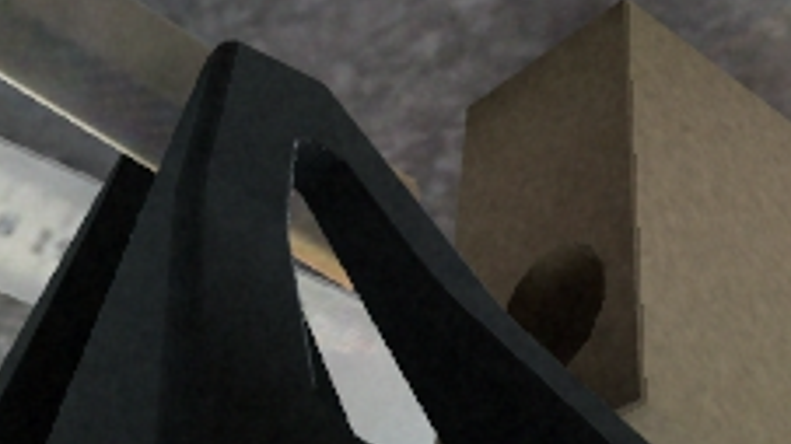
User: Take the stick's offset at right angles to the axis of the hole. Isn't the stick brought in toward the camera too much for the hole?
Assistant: No
